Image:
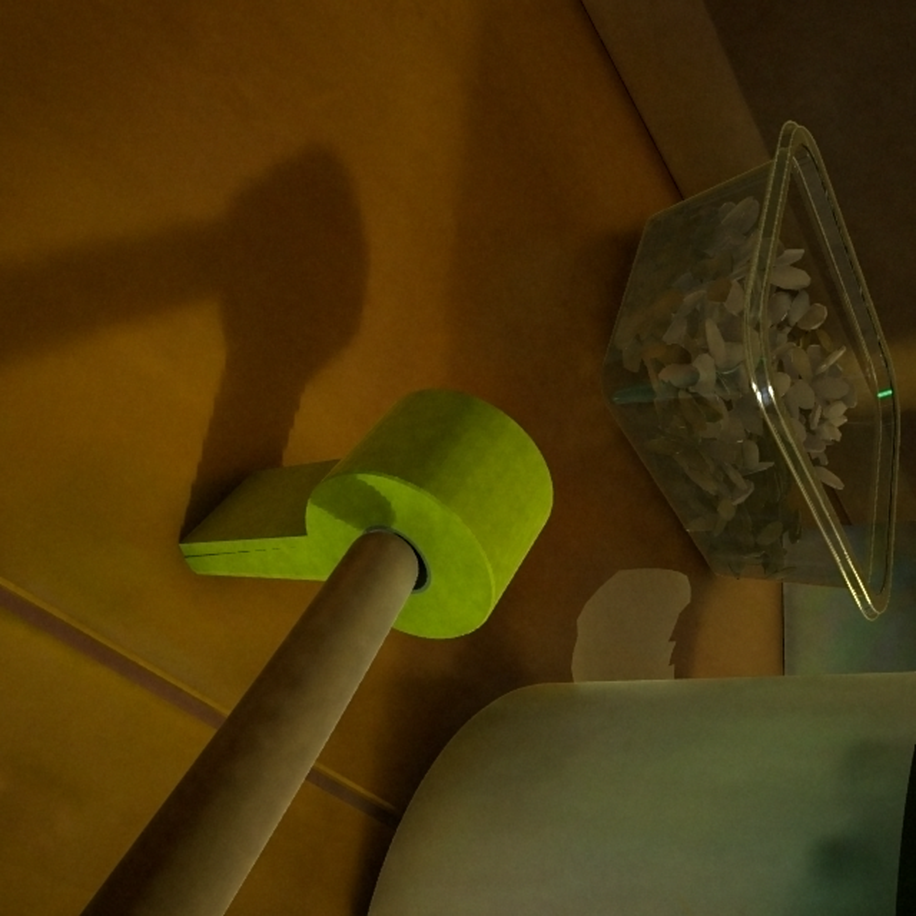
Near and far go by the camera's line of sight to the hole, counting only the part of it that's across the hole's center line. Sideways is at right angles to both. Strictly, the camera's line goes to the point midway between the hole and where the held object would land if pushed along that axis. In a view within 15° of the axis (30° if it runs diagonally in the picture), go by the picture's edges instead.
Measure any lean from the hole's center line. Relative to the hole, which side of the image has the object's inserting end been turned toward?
Left
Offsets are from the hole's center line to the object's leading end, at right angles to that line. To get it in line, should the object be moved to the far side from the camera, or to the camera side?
To the far side from the camera, 9.3 mm.
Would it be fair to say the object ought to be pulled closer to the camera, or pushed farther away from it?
pushed
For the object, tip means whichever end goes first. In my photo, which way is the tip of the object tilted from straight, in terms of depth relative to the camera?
Away from the camera
